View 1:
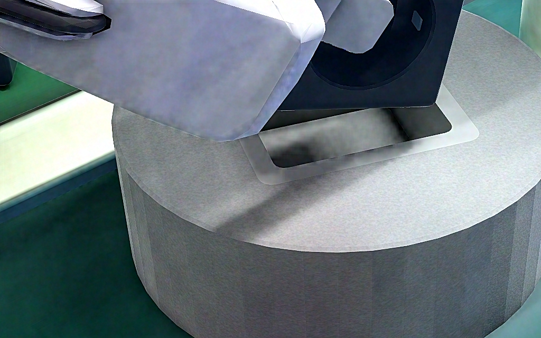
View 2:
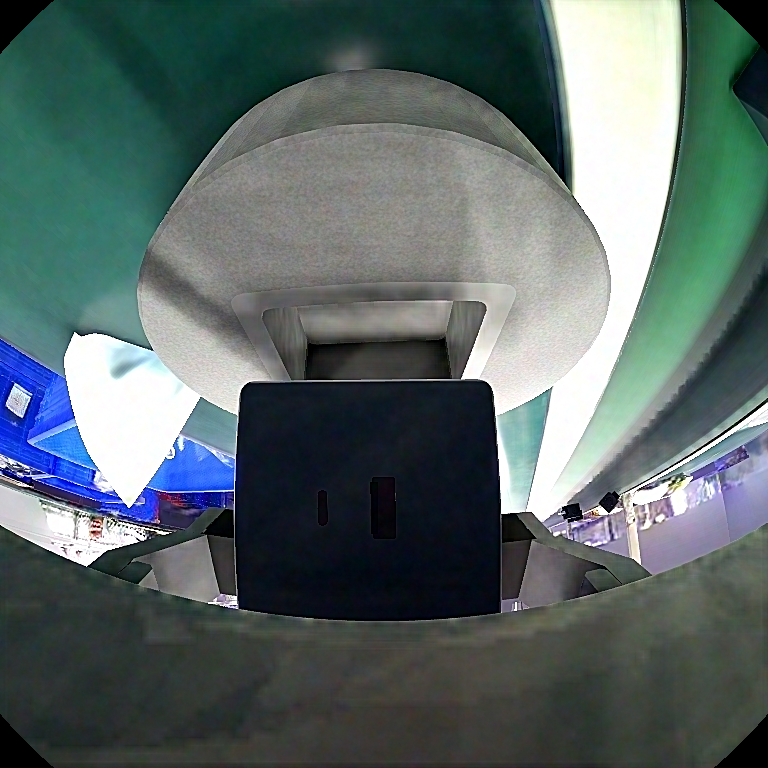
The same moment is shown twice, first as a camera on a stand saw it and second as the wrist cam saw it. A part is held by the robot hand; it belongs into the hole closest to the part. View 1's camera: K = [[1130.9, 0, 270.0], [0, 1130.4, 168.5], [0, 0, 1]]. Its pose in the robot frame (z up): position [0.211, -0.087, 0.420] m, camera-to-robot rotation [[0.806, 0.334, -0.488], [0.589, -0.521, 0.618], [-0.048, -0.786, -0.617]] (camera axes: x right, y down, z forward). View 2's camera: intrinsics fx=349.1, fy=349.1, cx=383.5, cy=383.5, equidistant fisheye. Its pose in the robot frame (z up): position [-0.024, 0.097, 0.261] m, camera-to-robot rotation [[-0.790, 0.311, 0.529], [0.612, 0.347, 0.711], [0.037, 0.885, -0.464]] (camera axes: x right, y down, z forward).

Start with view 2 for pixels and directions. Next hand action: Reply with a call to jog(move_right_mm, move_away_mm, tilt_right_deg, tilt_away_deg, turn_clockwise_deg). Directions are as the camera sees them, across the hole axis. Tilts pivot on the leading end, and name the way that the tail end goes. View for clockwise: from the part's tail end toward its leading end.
jog(2.9, 4.4, 1, -11, -2)
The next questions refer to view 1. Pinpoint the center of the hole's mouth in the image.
(336, 99)
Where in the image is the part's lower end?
(325, 65)
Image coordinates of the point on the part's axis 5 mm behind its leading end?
(327, 52)
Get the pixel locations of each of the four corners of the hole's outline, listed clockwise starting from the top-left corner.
(226, 70), (388, 38), (455, 130), (275, 170)
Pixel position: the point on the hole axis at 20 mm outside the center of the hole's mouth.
(335, 48)
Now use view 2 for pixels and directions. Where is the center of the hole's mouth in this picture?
(376, 363)
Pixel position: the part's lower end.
(367, 404)
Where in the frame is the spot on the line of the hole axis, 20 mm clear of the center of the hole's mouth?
(378, 421)
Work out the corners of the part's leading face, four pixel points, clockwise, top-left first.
(243, 375), (488, 373), (443, 420), (295, 421)
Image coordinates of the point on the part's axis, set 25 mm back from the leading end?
(368, 491)
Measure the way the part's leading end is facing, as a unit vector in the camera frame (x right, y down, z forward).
[-0.02, -0.96, 0.29]
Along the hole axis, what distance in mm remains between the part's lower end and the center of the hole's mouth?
16 mm
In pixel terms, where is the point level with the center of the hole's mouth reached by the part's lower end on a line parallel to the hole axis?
(366, 356)
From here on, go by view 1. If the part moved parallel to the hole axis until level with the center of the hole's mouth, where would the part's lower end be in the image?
(326, 106)
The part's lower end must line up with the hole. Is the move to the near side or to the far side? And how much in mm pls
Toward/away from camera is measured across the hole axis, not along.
4 mm to the far side
